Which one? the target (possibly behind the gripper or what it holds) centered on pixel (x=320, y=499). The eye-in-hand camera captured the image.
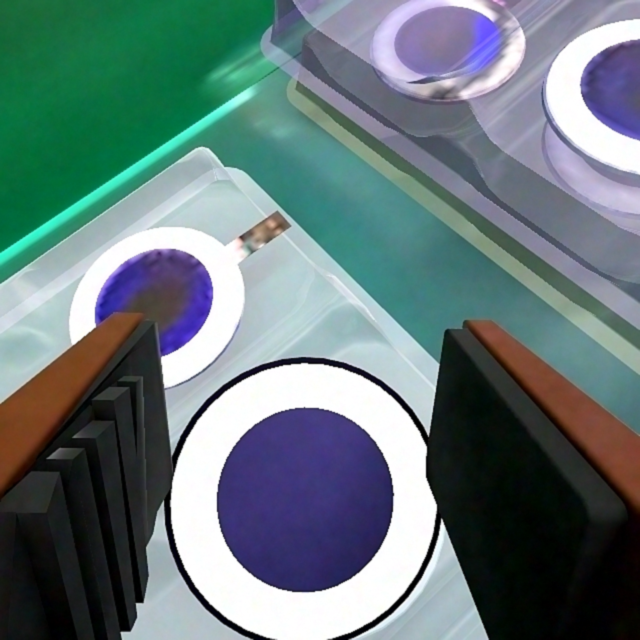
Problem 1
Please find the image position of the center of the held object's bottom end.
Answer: (305, 493)
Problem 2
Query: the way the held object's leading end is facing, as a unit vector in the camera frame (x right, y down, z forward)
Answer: [-0.07, 0.15, 0.99]
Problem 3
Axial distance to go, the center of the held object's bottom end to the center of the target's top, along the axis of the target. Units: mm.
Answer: Hard to tell from nearly end-on: roughly 15 to 26 mm. A look from the side would settle it.
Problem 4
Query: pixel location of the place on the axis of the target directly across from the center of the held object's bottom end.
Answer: (308, 494)
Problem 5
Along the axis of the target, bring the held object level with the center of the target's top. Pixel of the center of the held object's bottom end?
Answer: (318, 498)
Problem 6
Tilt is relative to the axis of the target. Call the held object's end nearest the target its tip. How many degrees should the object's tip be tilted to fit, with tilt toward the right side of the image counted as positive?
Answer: 10°
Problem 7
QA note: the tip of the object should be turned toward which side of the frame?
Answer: Right
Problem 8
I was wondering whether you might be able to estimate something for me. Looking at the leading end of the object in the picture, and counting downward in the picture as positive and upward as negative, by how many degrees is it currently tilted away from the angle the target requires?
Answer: -14°
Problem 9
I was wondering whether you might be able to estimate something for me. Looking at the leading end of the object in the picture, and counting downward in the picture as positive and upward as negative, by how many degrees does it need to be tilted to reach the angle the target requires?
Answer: +14°
